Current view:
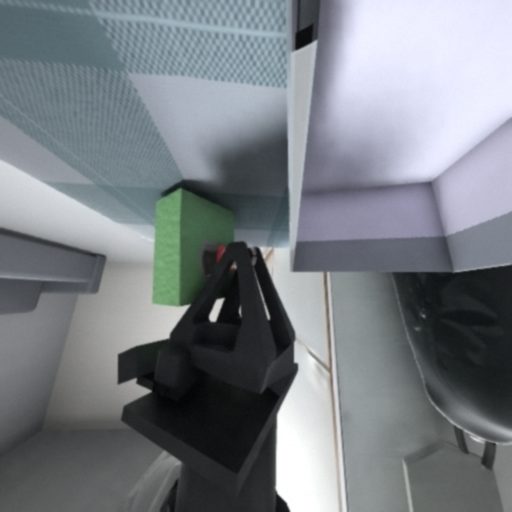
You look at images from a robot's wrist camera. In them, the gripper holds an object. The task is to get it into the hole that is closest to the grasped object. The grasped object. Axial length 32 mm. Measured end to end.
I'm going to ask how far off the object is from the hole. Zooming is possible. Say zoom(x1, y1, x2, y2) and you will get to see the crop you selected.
zoom(190, 220, 290, 320)
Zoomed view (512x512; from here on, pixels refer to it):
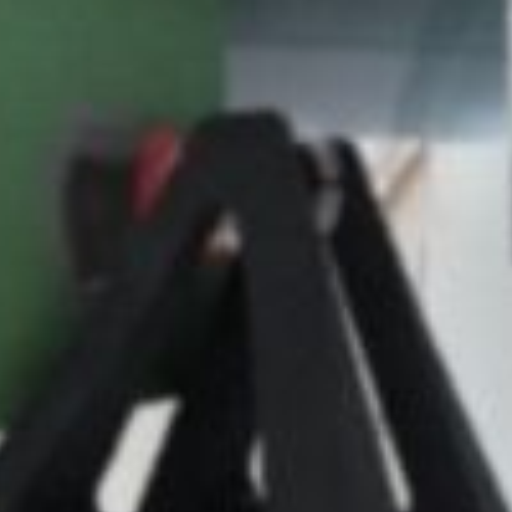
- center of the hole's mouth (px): [125, 206]
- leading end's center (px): [178, 200]
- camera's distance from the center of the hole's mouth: 14.2 cm
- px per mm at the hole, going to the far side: 4.5
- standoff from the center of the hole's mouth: 6 mm
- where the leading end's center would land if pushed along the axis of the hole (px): [151, 204]
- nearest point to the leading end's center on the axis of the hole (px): [151, 203]
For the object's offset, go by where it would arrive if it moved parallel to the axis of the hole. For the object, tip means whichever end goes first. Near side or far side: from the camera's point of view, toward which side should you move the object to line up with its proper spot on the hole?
Near side
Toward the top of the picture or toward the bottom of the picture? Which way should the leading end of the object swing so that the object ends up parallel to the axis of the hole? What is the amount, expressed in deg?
up, 0.1°
